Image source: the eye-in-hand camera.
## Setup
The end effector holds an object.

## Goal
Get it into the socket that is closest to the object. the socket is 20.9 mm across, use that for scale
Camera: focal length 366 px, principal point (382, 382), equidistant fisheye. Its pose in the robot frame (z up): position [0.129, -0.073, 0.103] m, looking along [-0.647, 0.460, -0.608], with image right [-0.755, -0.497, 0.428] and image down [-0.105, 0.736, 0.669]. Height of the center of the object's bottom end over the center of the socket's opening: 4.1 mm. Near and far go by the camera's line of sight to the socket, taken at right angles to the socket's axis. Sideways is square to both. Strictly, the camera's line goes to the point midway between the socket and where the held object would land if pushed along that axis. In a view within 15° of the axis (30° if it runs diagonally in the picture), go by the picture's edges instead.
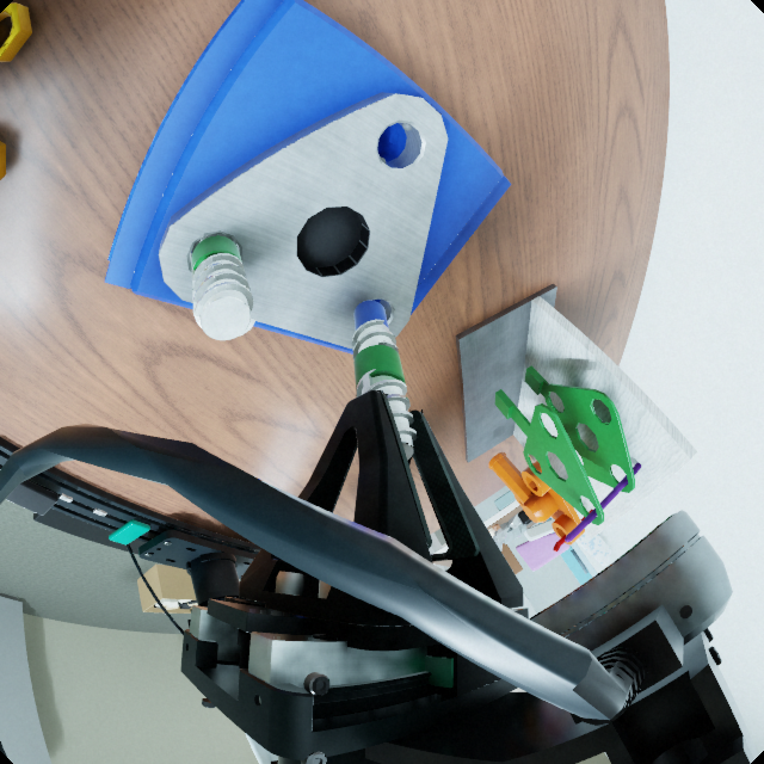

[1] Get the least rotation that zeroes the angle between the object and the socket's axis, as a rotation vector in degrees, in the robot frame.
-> [9, -17, 0]
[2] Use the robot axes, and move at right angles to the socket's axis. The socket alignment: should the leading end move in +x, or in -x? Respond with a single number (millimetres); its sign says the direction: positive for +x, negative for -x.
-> -9.0
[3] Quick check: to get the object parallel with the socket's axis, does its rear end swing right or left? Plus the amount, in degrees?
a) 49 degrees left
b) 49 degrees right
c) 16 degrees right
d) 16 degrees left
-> c
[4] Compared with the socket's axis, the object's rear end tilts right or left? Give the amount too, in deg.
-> left, 16 degrees
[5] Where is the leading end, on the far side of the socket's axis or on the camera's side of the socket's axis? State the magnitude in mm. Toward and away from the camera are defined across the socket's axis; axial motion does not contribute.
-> camera's side, 10.1 mm
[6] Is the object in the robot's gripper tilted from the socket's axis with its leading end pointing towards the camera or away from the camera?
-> away
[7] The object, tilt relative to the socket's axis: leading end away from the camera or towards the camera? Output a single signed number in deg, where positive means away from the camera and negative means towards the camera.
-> 10
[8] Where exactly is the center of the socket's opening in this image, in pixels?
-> (374, 316)
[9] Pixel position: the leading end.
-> (369, 310)
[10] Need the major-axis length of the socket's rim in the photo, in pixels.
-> 41 px
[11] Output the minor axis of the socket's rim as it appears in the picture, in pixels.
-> 30 px
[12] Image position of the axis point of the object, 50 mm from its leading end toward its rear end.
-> (379, 380)
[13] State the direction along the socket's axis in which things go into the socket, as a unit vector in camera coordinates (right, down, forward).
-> [-0.43, -0.67, 0.61]
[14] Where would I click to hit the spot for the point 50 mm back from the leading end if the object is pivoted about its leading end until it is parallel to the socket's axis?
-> (417, 374)
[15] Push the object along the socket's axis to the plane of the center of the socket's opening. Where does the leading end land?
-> (365, 306)
